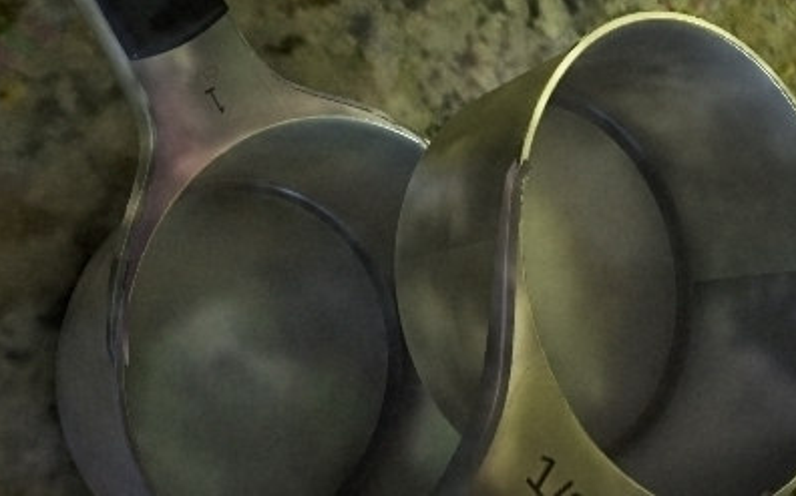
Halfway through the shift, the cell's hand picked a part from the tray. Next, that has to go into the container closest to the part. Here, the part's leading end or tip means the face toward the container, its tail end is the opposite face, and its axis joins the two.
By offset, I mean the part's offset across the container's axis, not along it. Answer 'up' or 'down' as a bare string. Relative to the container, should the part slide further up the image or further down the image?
down
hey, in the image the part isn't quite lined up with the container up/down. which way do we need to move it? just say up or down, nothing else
down
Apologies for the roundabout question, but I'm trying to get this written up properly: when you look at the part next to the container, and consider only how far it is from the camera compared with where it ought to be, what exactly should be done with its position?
Move it closer to the camera
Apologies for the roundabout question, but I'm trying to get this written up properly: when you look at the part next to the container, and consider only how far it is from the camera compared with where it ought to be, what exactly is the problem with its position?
It's too far from the camera
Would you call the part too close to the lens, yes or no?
No
